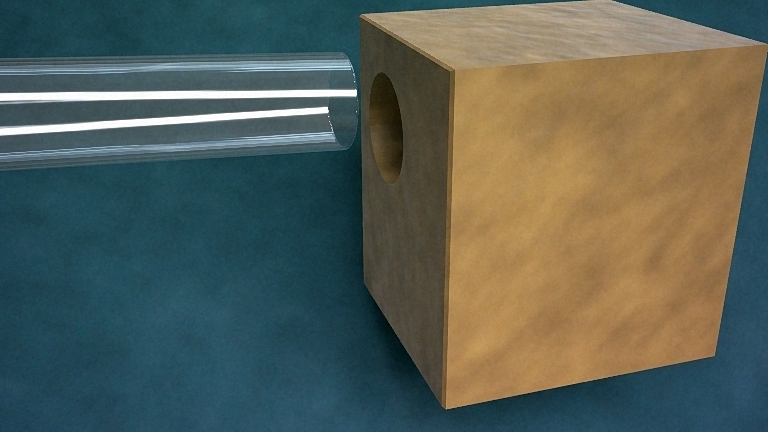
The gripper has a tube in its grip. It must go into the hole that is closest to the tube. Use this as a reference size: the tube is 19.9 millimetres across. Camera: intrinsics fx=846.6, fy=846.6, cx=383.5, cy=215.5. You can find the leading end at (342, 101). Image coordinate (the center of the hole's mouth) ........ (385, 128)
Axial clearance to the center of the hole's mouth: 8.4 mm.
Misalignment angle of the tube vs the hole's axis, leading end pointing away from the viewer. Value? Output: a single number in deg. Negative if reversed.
4
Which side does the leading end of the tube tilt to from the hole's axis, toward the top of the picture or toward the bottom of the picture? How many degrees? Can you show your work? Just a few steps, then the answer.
Leading end at (342, 101)
50 mm back along its center line: (84, 111)
If it were straight, that would be at (86, 124)
The difference has a component of 11.9 px toward the top of the picture
At about 5.43 px/mm, that's 11.9 / 5.43 = 2.2 mm
Its rear end leans asin(2.2 / 50) = 3° that way, so its leading end points toward the bottom of the picture
=> down, 3 degrees
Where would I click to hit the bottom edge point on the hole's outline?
(390, 184)
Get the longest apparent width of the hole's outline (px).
113 px
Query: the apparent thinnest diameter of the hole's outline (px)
32 px
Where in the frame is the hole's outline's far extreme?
(370, 129)
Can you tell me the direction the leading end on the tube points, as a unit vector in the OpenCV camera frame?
[0.93, -0.09, 0.35]
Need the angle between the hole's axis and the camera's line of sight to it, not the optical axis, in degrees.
73 degrees
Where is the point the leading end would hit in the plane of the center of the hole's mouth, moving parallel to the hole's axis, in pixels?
(382, 97)
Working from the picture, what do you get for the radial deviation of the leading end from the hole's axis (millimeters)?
6.5 mm
